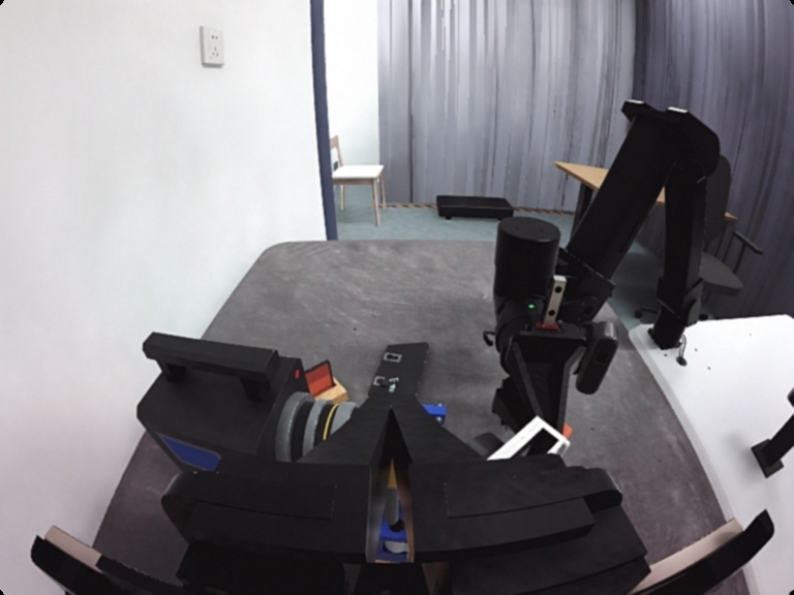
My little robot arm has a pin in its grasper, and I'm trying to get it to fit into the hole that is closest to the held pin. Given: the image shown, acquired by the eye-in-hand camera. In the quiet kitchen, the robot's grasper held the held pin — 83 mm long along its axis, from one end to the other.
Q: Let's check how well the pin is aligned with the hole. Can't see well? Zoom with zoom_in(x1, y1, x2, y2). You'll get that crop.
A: zoom_in(320, 480, 430, 590)
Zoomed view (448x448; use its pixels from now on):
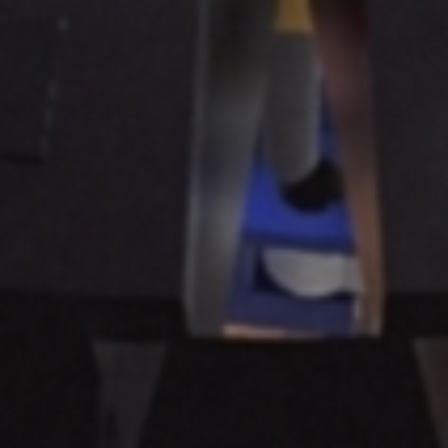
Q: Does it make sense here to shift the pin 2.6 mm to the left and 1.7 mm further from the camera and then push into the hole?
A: Not yet. That move goes the wrong way. Tilt the pin's back end 6 degrees nearer to the camera, pivoting on its leading end. Shift the pin 2.6 mm to the right and 1.7 mm further from the camera. Then guide it straight in.
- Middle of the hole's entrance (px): (311, 184)
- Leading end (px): (290, 170)
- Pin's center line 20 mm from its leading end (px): (289, 106)
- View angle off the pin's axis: 24 degrees
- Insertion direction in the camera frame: [0.01, 0.83, 0.56]
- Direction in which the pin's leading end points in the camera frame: [-0.01, 0.88, 0.47]
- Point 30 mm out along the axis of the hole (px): (308, 112)
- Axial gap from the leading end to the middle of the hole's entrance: 11.9 mm
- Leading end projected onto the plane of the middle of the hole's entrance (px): (292, 196)
